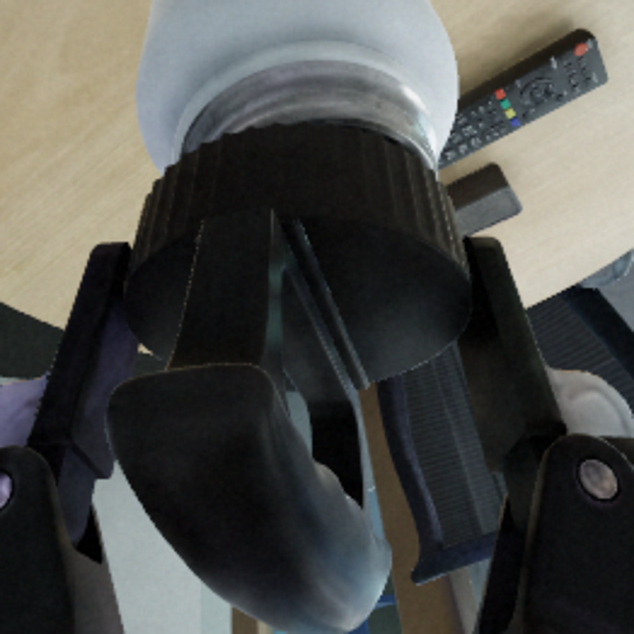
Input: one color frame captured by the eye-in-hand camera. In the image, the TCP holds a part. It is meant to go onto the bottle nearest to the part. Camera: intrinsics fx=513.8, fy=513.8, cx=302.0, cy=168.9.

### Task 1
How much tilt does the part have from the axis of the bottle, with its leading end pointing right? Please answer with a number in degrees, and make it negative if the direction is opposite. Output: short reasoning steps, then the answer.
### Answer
Leading end at [298, 237]
50 mm back along its center line: [301, 493]
If it were straight, that would be at [333, 489]
The difference has a component of 32.0 px left
At about 6.38 px/mm, that's 32.0 / 6.38 = 5.0 mm
Its rear end leans asin(5.0 / 50) = 6° that way, so its leading end points right
So: 6
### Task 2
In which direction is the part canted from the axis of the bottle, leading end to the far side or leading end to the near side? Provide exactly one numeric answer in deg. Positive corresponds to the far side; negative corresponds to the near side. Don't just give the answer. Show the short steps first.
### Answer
Leading end at [298, 237]
50 mm back along its center line: [301, 493]
If it were straight, that would be at [333, 489]
The difference has a component of 0.9 px to the far side
At about 1.75 px/mm, that's 0.9 / 1.75 = 0.5 mm
Its rear end leans asin(0.5 / 50) = 1° that way, so its leading end points to the near side
So: -1
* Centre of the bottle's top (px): [318, 214]
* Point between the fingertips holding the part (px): [297, 238]
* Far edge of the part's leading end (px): [312, 313]
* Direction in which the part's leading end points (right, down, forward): [-0.02, -0.71, 0.70]
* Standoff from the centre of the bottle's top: 6.0 mm
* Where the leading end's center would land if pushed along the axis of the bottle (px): [295, 217]
